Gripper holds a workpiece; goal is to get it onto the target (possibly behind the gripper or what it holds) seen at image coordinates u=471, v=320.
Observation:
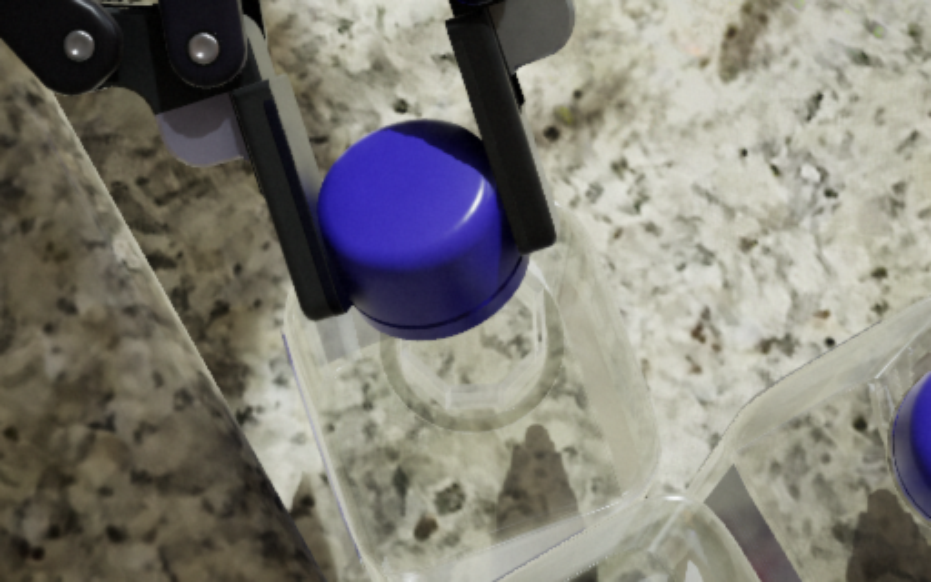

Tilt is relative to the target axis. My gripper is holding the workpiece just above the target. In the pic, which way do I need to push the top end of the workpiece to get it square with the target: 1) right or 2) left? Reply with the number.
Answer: 1
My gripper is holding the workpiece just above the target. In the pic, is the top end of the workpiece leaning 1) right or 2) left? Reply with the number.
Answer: 2
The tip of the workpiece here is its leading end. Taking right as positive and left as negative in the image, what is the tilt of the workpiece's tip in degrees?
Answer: 15°
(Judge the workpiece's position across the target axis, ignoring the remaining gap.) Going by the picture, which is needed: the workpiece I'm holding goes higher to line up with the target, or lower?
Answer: lower
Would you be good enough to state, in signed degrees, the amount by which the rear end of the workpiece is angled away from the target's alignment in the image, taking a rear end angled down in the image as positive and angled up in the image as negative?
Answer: -23°
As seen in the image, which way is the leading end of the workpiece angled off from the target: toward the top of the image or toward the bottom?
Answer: bottom
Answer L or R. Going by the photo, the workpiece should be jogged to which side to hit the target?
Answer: R
